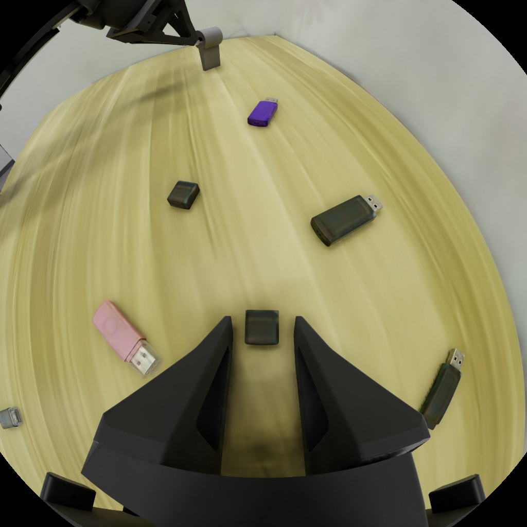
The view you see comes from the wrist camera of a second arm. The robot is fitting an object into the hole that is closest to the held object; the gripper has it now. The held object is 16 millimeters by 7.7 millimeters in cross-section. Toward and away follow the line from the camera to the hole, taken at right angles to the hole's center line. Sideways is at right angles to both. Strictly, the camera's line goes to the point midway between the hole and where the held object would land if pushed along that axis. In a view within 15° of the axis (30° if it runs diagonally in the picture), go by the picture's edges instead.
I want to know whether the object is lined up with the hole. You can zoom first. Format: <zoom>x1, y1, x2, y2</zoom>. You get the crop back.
<zoom>140, 0, 240, 100</zoom>
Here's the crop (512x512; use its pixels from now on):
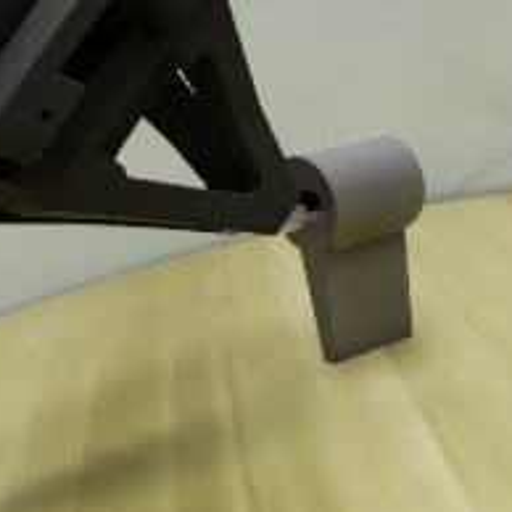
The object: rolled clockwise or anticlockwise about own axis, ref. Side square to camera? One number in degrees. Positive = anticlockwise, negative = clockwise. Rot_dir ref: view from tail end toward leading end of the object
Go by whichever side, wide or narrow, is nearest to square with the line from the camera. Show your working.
Across its leading end, its midline runs from (289, 208) to (291, 232)
Square to the camera, that would run from (291, 207) to (289, 232)
So it's rolled about 12° anticlockwise
Final answer: 12
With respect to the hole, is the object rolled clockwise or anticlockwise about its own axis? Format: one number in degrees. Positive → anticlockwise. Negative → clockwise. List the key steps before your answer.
Across its leading end, its midline runs from (289, 208) to (291, 232)
Matched to the hole, that would run from (291, 207) to (289, 232)
So it's rolled about 15° anticlockwise
Final answer: 15
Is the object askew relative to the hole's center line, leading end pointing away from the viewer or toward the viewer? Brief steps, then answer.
Leading end at (290, 220)
10 mm back along its center line: (259, 221)
If it were straight, that would be at (258, 230)
The difference has a component of 2.6 px toward the viewer
At about 1.88 px/mm, that's 2.6 / 1.88 = 1.4 mm
Its tail end leans asin(1.4 / 10) = 8° that way, so its leading end points away from the viewer
Final answer: Away
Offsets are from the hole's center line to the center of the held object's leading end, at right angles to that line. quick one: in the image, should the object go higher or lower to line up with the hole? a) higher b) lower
a
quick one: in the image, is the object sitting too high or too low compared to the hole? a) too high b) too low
b
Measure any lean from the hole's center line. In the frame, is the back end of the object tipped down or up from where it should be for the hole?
up
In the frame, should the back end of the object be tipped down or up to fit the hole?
down
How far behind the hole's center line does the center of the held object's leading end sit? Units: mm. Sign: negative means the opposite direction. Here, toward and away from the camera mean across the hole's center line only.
1.6
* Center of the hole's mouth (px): (302, 205)
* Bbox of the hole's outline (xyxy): [283, 190, 322, 220]
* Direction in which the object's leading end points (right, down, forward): [0.61, -0.61, 0.51]
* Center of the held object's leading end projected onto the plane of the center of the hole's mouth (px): (302, 216)
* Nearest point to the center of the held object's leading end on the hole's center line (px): (290, 209)
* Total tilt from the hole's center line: 16 degrees
